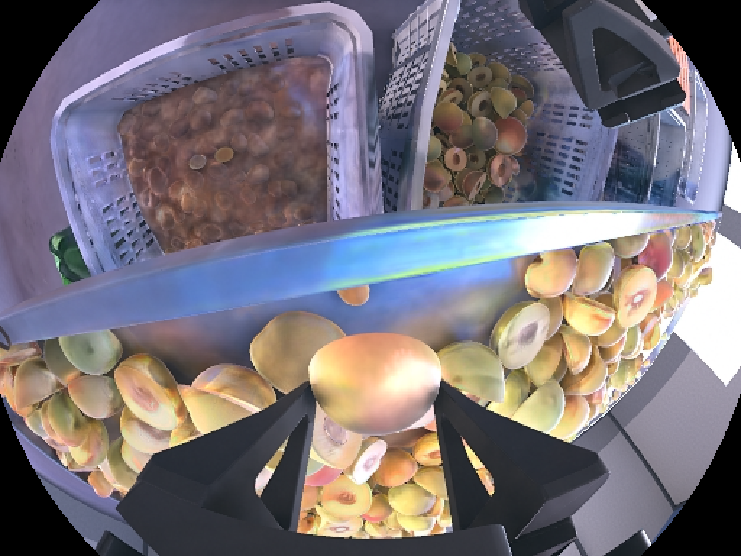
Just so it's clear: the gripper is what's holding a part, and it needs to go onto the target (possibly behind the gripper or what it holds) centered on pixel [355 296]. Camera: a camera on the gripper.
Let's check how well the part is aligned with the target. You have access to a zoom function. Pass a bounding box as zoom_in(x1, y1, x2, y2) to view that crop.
zoom_in(260, 250, 480, 470)
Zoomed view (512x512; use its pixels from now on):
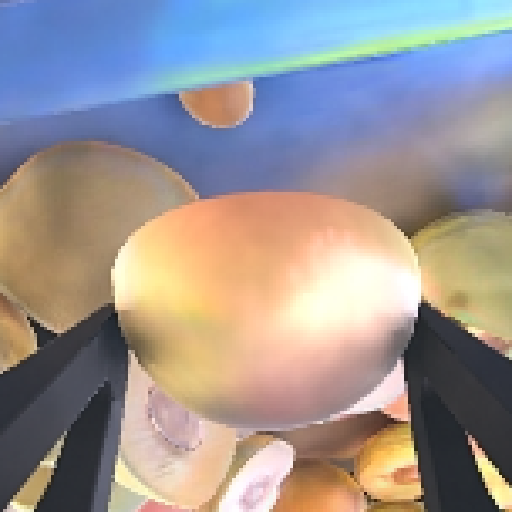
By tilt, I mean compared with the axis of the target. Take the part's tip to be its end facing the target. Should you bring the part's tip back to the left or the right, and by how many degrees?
The left, 15°
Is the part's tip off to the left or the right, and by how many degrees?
The right, 15°
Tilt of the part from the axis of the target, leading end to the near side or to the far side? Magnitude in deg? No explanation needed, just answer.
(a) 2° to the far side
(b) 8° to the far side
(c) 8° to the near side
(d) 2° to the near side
d
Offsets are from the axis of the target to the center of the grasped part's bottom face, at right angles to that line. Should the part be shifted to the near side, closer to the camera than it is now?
Yes
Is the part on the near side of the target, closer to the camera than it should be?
No
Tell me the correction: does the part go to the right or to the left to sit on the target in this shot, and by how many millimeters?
To the right, 3.1 millimeters
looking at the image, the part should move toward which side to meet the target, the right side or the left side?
the right side
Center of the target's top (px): (220, 107)
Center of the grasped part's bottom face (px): (268, 289)
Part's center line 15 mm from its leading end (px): (269, 362)
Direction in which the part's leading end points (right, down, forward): [0.00, -0.60, 0.80]
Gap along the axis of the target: 52.3 mm
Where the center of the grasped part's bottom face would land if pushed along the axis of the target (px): (213, 123)
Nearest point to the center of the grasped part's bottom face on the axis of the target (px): (279, 271)
